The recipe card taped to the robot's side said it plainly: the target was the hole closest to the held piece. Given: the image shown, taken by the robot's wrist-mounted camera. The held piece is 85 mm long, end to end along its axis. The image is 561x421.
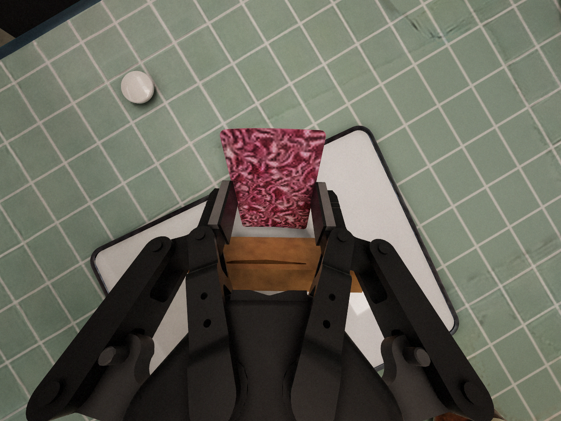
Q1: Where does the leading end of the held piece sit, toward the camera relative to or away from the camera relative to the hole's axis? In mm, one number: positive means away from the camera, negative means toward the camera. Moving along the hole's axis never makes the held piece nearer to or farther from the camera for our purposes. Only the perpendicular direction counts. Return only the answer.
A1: 34.2

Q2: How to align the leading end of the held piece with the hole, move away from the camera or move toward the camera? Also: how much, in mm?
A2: 34.2 mm toward

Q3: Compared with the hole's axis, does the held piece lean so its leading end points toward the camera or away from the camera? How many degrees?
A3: 18° away

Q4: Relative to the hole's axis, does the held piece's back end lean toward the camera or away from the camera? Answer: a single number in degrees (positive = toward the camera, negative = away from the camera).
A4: 18
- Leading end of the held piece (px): (274, 227)
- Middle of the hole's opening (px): (266, 261)
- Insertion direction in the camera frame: [0.00, 0.87, 0.49]
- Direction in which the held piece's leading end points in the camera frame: [-0.02, 0.67, 0.74]
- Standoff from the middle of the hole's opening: 5.9 mm
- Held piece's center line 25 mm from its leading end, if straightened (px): (274, 202)
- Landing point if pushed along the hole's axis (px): (274, 232)
